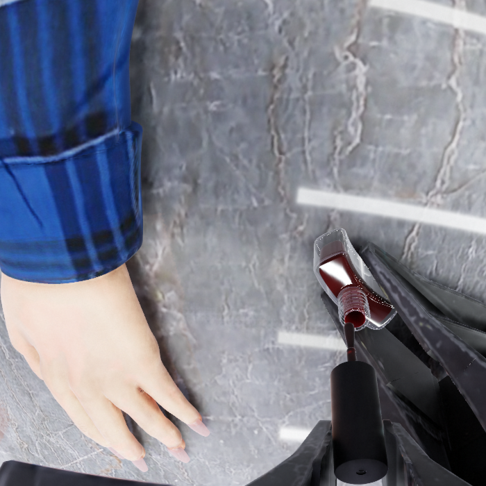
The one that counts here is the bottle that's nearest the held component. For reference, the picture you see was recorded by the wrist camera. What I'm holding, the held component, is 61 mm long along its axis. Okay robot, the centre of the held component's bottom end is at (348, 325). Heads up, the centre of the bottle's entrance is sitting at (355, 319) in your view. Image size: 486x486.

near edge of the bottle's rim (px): (354, 311)
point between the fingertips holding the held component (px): (358, 417)
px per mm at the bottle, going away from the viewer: 2.2
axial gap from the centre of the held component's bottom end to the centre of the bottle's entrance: 3.2 mm
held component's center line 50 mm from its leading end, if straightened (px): (355, 430)
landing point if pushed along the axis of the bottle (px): (348, 320)
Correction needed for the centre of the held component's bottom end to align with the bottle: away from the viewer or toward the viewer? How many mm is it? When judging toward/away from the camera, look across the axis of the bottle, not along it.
0.0 mm
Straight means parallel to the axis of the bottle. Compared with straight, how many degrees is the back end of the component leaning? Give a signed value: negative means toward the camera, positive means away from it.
+5.8°
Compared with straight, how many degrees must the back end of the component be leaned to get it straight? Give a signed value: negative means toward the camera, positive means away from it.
-5.8°
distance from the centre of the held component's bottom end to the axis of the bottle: 2.5 mm
